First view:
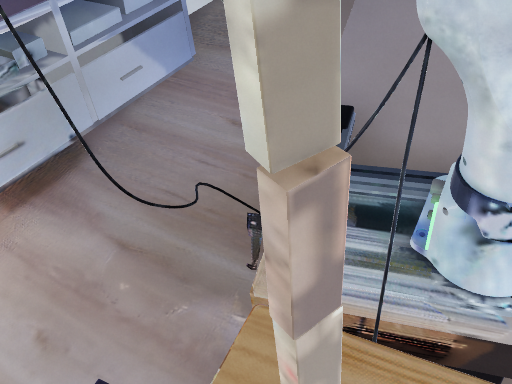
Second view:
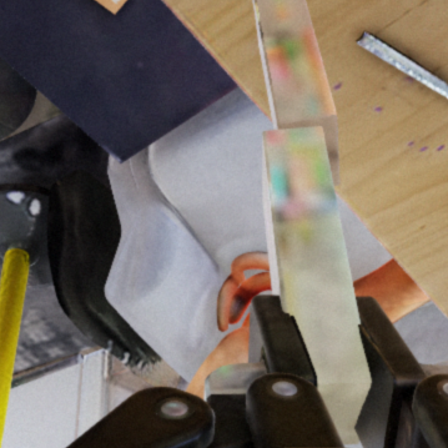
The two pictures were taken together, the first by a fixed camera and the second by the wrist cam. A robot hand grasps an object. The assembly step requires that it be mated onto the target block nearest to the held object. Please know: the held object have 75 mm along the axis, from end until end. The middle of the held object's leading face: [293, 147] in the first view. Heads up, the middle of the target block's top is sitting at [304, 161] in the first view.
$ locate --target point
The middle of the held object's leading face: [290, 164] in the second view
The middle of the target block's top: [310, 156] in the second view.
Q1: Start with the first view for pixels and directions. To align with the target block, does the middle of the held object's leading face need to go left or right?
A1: Right
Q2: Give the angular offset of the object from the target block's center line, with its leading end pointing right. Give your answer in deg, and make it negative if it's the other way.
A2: 1
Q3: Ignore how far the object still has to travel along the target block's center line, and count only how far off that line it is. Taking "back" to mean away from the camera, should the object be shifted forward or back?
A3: forward
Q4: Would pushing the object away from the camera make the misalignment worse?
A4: Yes
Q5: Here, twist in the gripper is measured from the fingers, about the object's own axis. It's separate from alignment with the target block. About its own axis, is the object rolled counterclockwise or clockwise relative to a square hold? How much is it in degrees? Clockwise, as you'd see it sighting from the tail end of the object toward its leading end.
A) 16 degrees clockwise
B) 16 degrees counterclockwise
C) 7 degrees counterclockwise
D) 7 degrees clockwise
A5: C
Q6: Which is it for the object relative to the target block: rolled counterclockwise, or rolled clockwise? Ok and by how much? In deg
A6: Clockwise, 6 degrees
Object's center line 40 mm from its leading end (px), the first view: [285, 17]
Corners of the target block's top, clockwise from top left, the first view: [254, 167], [318, 133], [352, 154], [287, 192]
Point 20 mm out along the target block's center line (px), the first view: [302, 102]
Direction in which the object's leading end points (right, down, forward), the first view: [0.10, 0.75, 0.65]
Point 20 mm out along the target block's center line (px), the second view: [321, 209]
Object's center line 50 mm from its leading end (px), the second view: [314, 315]
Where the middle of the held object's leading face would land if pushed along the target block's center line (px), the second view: [289, 159]
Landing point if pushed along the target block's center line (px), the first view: [293, 152]
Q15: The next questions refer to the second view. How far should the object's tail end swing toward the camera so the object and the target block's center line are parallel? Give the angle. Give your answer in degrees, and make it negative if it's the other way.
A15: 0
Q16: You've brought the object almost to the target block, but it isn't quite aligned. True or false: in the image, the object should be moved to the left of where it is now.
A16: False
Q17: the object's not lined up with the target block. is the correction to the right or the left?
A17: to the right
